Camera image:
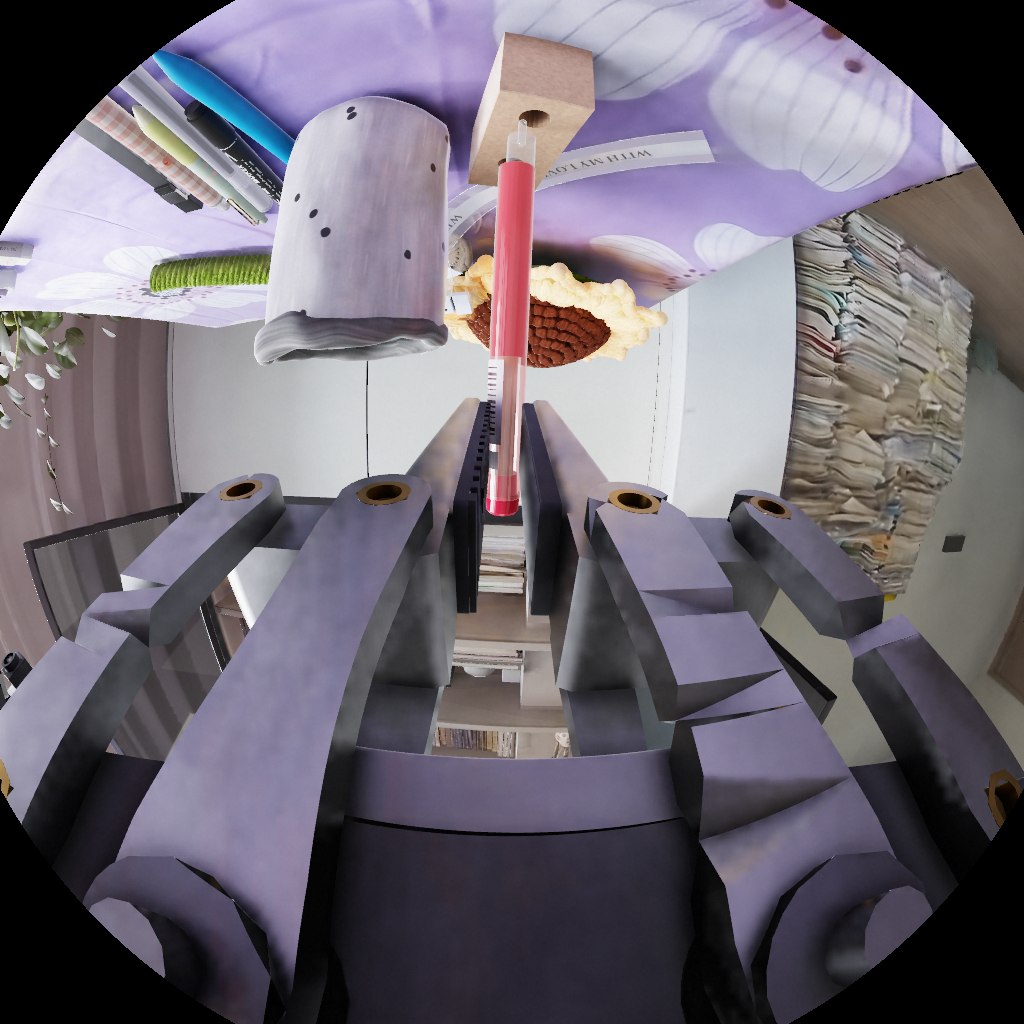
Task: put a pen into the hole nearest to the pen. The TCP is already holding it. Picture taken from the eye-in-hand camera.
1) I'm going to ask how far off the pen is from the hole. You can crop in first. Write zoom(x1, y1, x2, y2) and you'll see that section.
zoom(470, 90, 580, 200)
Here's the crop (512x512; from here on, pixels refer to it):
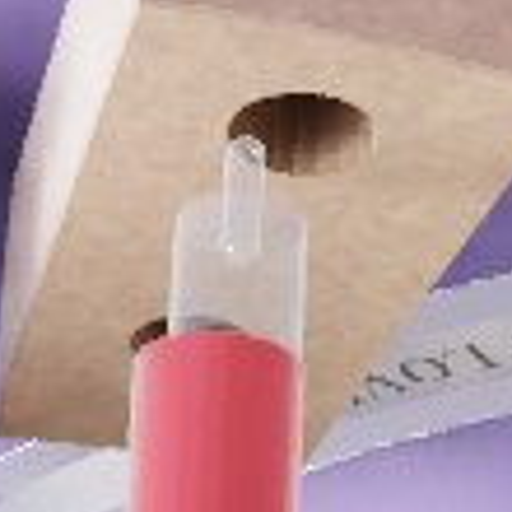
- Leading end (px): (246, 139)
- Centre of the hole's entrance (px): (303, 135)
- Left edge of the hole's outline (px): (226, 132)
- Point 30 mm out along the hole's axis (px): (289, 495)
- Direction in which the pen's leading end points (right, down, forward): [0.04, -0.94, -0.34]

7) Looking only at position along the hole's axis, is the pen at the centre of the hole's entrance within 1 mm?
Yes
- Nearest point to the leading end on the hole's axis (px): (303, 136)
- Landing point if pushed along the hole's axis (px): (246, 137)

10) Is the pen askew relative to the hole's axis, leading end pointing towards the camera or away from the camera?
Towards
